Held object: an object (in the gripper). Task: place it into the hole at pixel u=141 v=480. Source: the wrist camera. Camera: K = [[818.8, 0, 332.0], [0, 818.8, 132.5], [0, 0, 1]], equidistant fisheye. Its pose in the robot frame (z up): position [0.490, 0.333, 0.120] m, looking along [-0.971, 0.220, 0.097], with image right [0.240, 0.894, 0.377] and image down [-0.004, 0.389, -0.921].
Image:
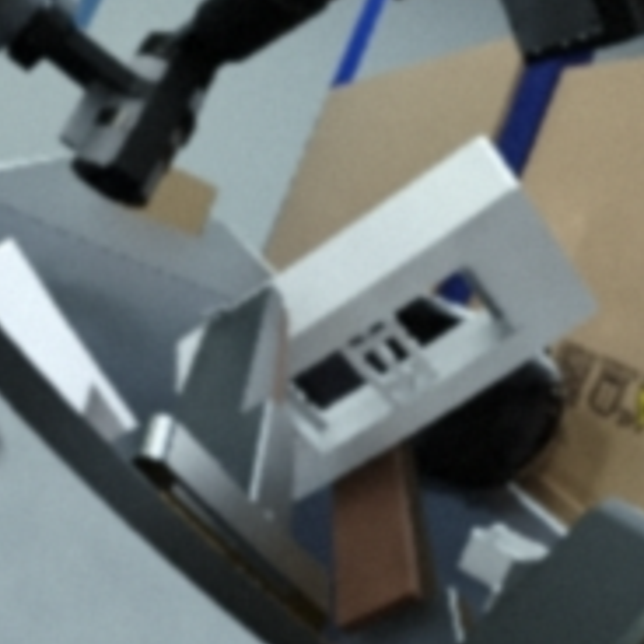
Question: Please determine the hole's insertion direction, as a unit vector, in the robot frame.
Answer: [-0.10, -0.57, -0.81]

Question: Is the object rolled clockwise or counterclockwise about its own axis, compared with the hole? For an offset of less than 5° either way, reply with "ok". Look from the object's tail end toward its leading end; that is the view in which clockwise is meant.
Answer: counterclockwise

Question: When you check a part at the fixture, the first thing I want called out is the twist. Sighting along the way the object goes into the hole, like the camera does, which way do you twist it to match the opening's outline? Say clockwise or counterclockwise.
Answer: clockwise

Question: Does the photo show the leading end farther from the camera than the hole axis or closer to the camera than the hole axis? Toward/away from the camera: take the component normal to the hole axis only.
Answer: farther

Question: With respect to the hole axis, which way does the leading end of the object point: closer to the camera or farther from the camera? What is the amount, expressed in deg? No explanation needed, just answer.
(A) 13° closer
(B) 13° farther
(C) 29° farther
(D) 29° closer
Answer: B

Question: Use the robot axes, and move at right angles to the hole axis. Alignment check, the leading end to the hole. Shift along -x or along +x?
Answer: +x

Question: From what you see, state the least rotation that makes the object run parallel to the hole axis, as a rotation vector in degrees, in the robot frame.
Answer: [-5, -10, 7]

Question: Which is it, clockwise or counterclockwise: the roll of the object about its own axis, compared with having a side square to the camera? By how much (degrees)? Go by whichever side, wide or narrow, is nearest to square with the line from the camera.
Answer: 32° counterclockwise

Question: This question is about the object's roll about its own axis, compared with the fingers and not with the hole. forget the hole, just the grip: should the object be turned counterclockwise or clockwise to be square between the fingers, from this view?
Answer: clockwise

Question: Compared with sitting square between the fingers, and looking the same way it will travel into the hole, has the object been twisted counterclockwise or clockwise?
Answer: counterclockwise
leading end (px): (228, 429)
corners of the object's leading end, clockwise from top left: (175, 344), (278, 445), (283, 513), (167, 409)
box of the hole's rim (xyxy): [72, 381, 198, 584]
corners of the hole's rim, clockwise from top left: (92, 381), (198, 522), (197, 584), (72, 426)
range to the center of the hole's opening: 16.6 cm
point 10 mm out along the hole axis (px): (182, 456)
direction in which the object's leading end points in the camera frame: [-0.81, 0.58, 0.12]
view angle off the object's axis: 66°
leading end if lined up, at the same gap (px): (216, 436)
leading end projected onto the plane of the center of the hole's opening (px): (159, 469)
